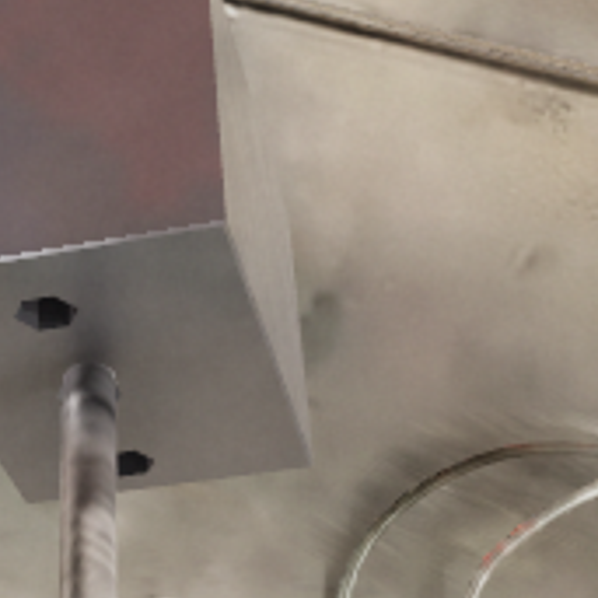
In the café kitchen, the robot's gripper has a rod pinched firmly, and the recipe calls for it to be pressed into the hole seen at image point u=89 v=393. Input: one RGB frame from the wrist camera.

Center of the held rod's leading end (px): x=89, y=378
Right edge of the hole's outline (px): x=120, y=393
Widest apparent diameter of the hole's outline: 63 px
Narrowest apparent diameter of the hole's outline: 31 px
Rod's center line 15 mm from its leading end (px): x=88, y=478
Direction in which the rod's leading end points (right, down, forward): [0.02, -0.74, 0.67]
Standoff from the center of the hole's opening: 2.1 mm
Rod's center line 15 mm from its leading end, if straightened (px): x=91, y=484
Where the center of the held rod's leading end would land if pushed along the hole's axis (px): x=89, y=364

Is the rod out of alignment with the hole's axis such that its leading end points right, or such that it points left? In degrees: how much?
1.2° right

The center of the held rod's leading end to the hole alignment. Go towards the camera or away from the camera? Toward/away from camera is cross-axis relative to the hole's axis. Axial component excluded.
Away

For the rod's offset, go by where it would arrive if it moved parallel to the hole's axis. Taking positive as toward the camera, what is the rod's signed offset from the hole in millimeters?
+7.6 mm

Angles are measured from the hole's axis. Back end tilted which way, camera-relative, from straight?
Toward the camera.

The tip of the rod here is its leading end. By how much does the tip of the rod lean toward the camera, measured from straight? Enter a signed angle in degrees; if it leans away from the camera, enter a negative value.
-4.9°
